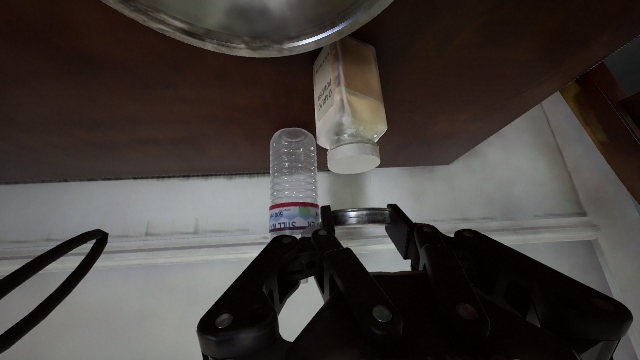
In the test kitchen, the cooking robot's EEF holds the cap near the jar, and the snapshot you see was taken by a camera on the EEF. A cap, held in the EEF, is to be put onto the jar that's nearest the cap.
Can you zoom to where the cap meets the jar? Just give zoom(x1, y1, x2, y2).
zoom(300, 140, 410, 250)
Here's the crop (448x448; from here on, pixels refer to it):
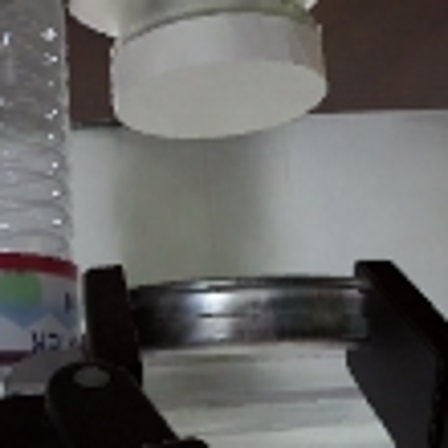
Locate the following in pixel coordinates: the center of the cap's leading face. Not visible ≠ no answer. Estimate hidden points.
[239, 287]
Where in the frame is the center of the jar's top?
[219, 103]
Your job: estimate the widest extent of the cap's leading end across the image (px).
260 px
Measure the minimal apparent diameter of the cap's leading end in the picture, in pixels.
23 px
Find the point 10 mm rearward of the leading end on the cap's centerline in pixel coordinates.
[243, 346]
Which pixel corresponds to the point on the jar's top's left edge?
[115, 115]
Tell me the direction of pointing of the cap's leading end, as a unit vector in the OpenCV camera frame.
[-0.02, -0.98, 0.22]
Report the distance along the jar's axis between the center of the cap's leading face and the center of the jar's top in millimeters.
33.8 mm
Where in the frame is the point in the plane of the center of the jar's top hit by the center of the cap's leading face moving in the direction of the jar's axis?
[220, 107]
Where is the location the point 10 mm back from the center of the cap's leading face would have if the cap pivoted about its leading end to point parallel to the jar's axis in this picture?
[245, 345]
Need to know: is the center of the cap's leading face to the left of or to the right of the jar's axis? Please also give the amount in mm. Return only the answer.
Right, 0.1 mm
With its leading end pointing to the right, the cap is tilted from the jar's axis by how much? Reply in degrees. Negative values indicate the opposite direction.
3
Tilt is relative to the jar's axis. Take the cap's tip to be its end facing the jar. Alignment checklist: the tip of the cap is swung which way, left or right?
right
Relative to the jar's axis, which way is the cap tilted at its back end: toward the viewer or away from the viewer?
Away
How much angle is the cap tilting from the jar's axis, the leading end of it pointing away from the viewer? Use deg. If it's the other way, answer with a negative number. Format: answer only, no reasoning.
-5
